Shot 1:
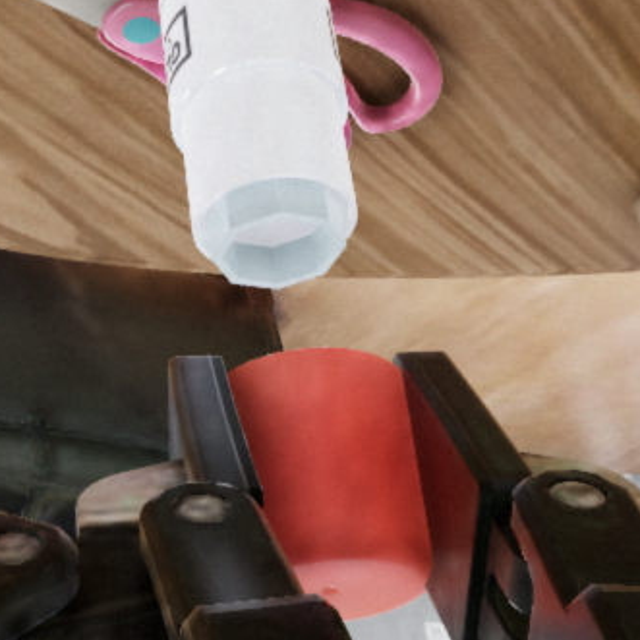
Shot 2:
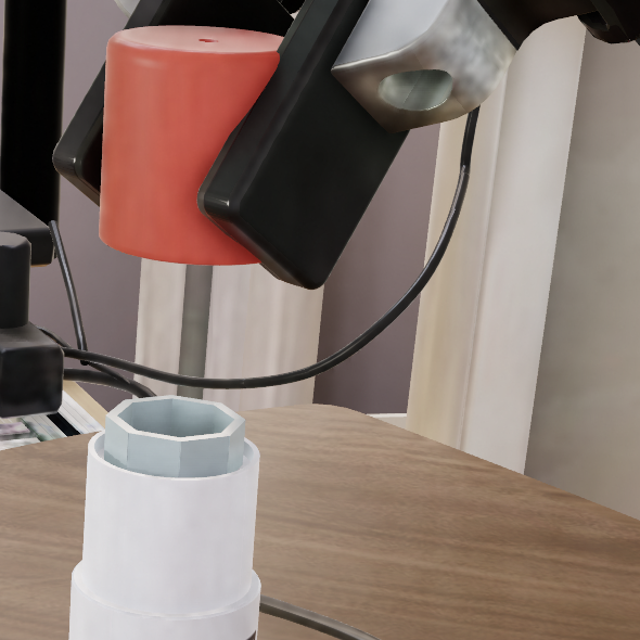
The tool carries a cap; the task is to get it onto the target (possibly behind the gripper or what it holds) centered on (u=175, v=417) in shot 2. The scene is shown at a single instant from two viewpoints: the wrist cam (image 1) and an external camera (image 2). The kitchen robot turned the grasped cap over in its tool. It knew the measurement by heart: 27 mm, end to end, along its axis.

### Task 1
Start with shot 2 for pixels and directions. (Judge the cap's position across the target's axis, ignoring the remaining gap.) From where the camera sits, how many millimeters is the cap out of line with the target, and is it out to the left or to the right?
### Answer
2 mm, to the right

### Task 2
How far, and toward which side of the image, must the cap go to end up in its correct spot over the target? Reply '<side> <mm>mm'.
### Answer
left 2mm

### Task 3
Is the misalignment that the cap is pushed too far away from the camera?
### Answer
Yes

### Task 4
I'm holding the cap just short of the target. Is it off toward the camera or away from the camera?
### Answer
It's off away from the camera.
